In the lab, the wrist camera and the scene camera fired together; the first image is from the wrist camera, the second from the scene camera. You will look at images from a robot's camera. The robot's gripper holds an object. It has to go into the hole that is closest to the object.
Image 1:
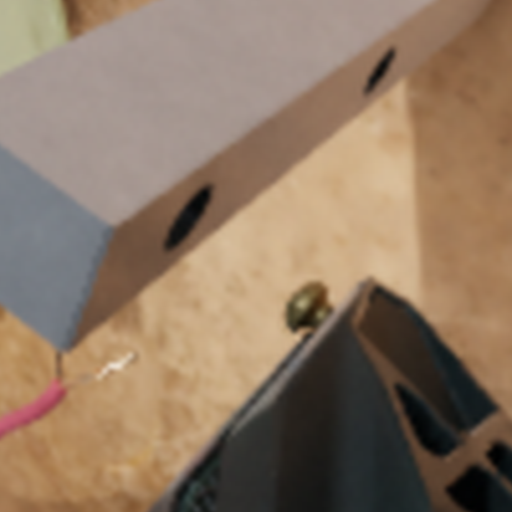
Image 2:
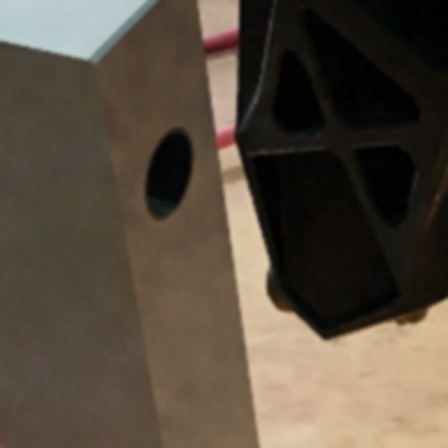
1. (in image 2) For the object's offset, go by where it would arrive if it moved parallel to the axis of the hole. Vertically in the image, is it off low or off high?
Low

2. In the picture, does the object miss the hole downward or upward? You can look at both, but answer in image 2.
It misses downward in the picture.

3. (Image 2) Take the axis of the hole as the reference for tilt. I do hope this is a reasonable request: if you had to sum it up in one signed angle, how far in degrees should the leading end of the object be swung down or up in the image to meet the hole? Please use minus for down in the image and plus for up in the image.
+2°

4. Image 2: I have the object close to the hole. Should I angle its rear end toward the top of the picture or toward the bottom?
Bottom

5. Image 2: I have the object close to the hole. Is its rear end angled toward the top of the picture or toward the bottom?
Top
